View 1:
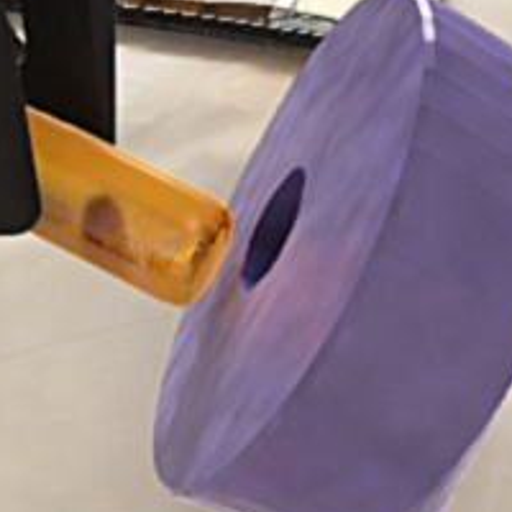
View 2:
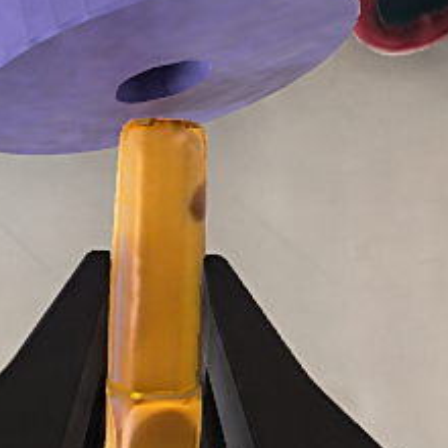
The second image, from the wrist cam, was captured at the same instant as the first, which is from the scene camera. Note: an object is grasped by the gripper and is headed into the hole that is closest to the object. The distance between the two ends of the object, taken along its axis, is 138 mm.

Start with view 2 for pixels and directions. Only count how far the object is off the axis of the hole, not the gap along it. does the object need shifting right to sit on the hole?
yes
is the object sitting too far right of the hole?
no
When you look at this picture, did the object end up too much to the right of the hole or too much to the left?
left
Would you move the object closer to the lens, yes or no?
Yes
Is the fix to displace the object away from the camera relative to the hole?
No
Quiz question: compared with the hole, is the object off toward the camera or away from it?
Away from it
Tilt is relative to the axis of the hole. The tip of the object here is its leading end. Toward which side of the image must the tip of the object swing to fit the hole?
Left
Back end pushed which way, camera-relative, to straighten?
Toward the camera.
